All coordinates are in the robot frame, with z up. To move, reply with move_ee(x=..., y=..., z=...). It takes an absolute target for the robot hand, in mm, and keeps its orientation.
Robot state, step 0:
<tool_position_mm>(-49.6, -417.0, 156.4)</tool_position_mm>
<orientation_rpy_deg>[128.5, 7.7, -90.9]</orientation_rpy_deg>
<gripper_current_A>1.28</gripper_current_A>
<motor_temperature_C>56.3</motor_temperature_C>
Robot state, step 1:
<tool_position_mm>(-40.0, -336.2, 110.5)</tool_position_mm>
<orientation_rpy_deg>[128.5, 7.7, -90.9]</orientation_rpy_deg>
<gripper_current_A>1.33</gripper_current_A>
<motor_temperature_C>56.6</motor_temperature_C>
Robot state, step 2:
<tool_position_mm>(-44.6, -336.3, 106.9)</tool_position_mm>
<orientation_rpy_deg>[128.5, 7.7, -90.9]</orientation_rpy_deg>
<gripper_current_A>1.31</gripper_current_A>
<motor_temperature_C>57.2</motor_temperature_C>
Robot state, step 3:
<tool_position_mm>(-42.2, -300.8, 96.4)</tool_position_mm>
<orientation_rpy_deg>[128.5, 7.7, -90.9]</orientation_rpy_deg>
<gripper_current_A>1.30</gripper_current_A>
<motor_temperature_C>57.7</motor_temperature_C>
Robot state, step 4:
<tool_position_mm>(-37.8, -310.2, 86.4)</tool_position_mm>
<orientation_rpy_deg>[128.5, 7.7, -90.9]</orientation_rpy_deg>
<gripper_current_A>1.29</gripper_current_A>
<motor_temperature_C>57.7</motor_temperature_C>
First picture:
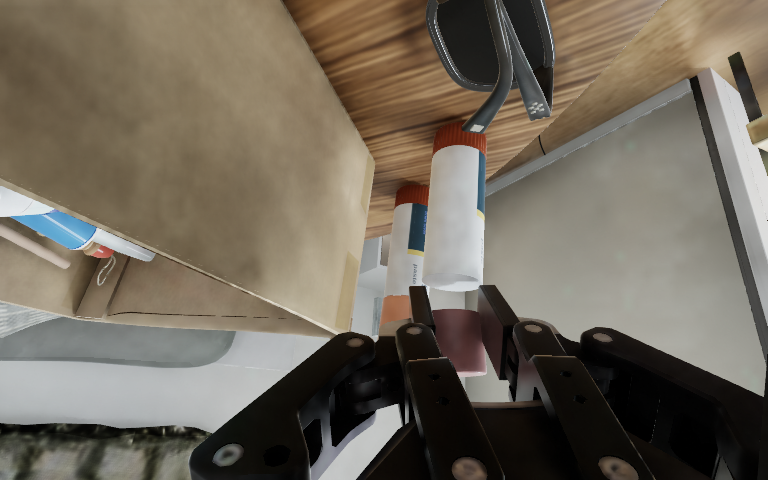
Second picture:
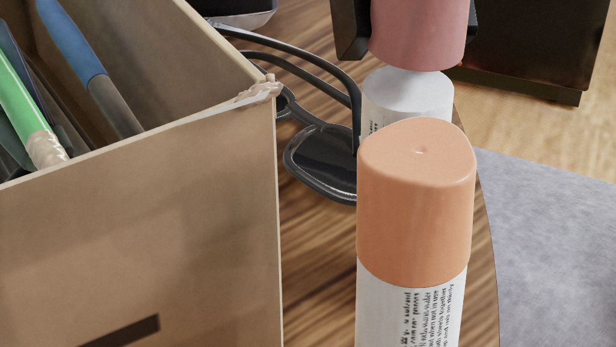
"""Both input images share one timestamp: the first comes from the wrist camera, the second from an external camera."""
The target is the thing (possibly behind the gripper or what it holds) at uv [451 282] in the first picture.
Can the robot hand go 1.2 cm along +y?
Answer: move_ee(x=-37.8, y=-298.2, z=86.4)
